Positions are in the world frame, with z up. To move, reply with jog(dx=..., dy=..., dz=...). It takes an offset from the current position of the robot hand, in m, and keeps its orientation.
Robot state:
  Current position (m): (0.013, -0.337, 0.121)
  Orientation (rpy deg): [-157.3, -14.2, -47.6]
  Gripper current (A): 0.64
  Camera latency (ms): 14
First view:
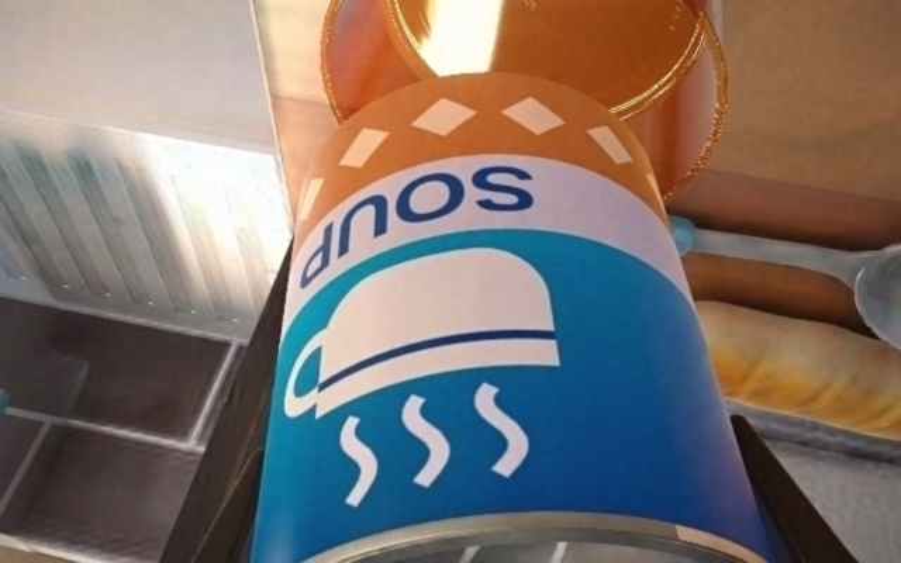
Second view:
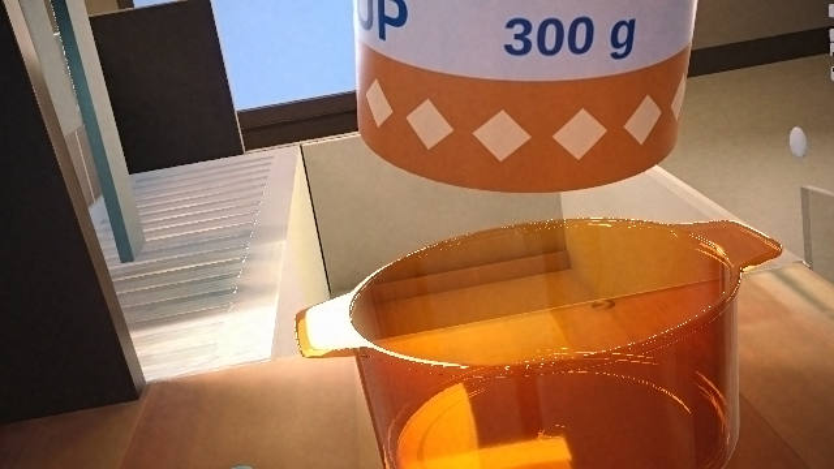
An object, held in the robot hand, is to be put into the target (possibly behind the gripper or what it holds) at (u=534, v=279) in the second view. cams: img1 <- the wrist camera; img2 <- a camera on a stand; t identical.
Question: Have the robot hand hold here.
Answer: jog(dx=0.000, dy=0.000, dz=0.000)
